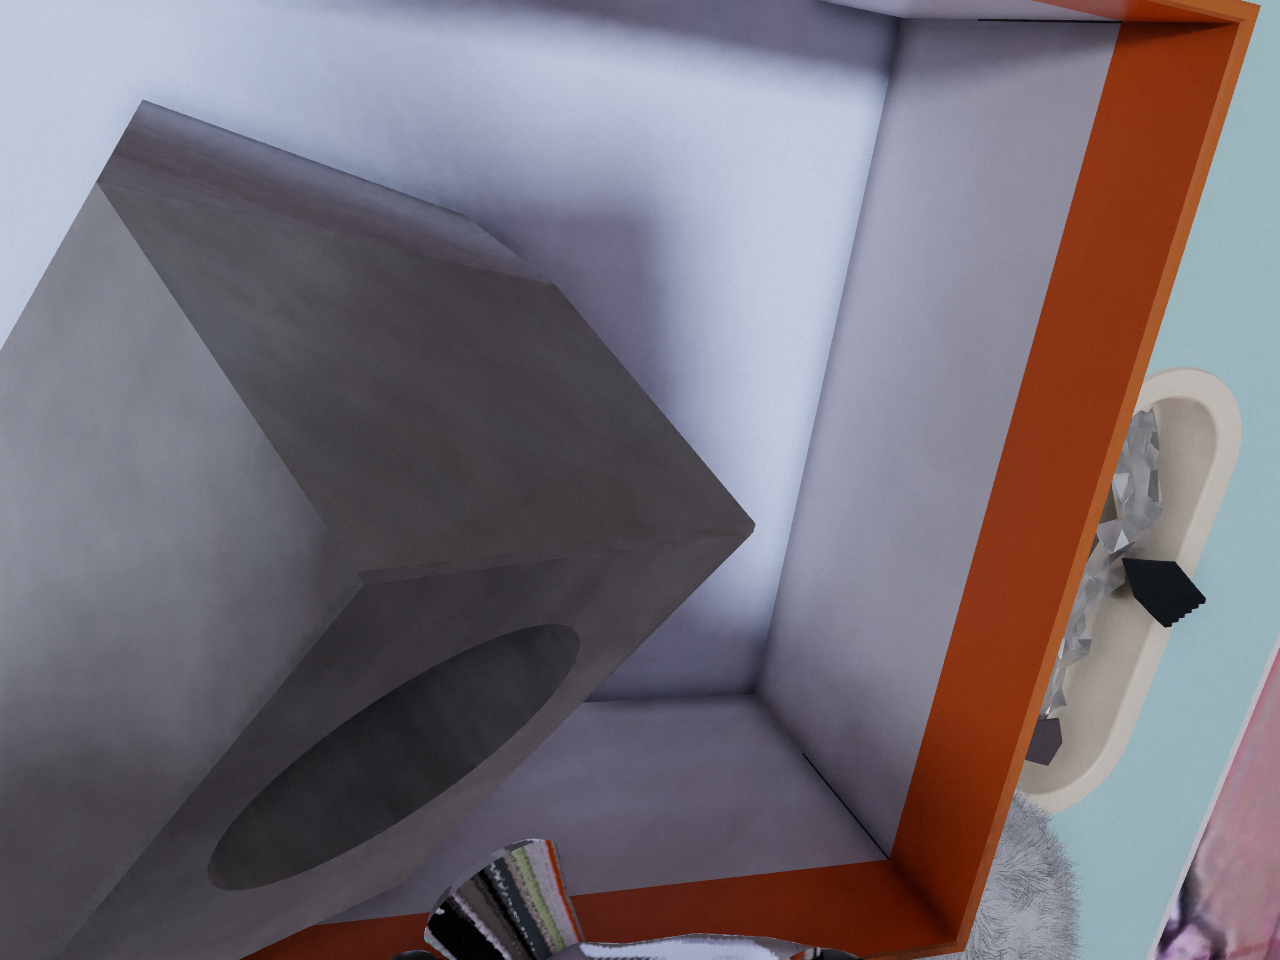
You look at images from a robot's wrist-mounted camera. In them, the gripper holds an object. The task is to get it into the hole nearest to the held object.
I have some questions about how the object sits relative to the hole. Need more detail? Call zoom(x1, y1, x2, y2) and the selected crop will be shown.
zoom(0, 220, 740, 960)
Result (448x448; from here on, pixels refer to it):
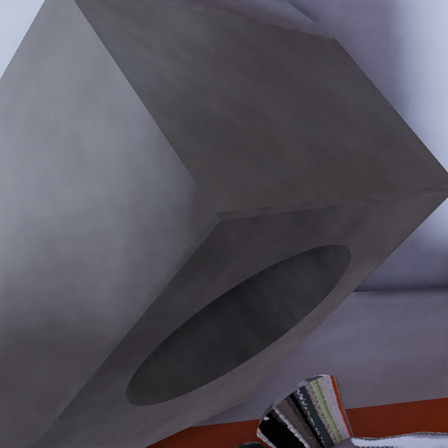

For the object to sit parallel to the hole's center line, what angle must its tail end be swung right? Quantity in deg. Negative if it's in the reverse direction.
0

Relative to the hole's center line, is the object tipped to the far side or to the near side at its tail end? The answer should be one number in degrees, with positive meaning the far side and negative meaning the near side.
-10

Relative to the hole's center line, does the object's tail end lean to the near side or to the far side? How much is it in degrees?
10° to the near side

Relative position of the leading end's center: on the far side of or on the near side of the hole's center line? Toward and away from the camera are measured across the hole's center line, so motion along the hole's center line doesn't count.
far side

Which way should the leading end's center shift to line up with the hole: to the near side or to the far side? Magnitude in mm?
2.0 mm to the near side
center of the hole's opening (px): (247, 325)
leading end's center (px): (294, 401)
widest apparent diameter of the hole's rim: 269 px
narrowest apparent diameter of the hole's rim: 69 px
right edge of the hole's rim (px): (351, 255)
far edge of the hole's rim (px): (262, 350)
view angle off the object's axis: 72°
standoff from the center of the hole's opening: 12.2 mm
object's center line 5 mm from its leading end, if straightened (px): (314, 432)
